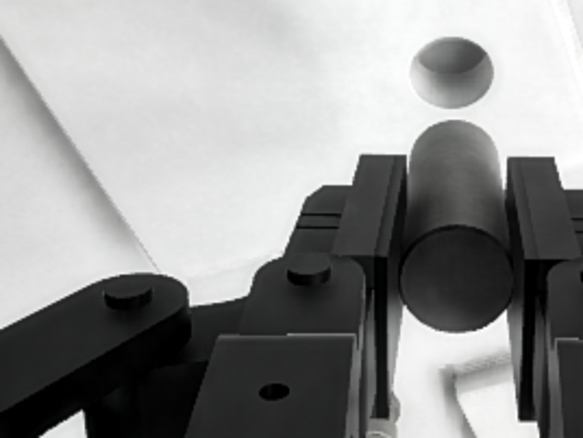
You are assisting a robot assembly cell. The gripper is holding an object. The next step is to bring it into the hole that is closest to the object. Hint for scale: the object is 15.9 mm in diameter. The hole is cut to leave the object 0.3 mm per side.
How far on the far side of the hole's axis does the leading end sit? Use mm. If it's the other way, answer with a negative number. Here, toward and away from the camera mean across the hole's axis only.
-0.2

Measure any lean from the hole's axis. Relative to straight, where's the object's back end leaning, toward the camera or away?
It's leaning toward the camera.

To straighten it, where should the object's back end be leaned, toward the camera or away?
It should be leaned away from the camera.
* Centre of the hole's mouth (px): (451, 74)
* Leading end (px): (454, 161)
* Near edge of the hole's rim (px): (449, 37)
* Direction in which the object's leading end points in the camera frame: [0.01, -0.30, 0.95]
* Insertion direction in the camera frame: [0.00, -0.56, 0.83]
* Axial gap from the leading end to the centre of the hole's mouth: 30.3 mm
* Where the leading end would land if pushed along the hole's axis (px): (450, 73)
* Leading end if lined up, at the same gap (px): (454, 162)
